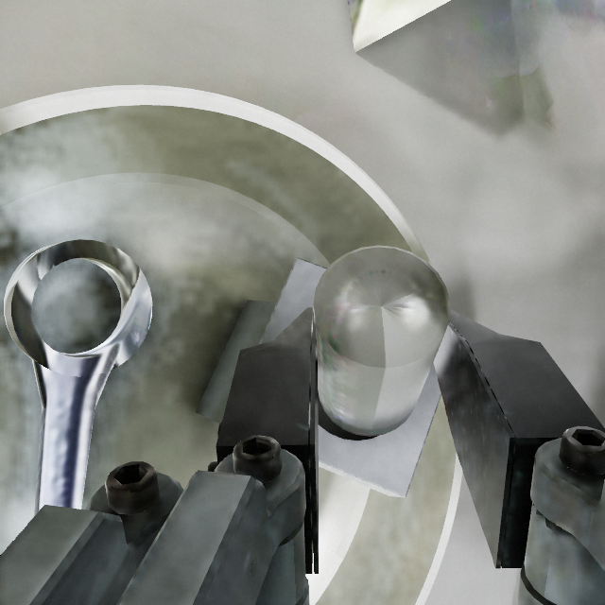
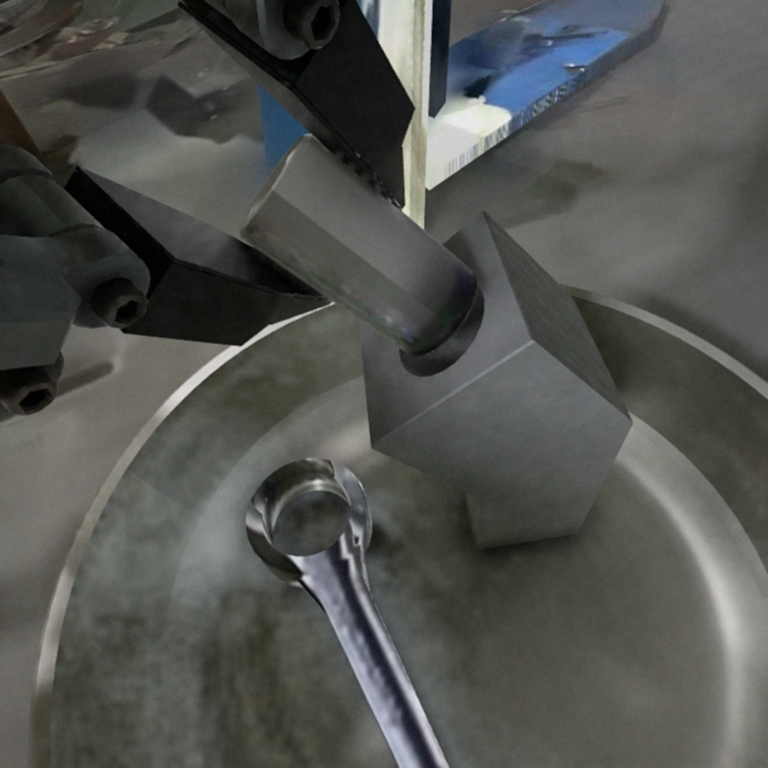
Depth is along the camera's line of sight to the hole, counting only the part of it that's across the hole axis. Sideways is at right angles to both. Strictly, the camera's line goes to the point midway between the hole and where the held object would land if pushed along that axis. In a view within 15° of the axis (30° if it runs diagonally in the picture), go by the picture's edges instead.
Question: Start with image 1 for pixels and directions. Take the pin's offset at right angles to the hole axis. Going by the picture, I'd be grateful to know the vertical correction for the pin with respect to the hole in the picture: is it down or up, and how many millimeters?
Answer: Up, 1.0 mm
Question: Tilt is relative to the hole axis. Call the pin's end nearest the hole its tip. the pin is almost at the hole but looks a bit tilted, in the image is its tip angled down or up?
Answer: its tip is angled down.
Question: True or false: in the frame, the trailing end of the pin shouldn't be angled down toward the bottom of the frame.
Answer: False
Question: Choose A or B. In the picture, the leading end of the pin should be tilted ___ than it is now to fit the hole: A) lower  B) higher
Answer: B
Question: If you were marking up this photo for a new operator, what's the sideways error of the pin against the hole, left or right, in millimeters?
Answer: Right, 2.7 mm
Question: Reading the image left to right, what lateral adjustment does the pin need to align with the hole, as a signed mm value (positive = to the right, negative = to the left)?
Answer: -2.7 mm
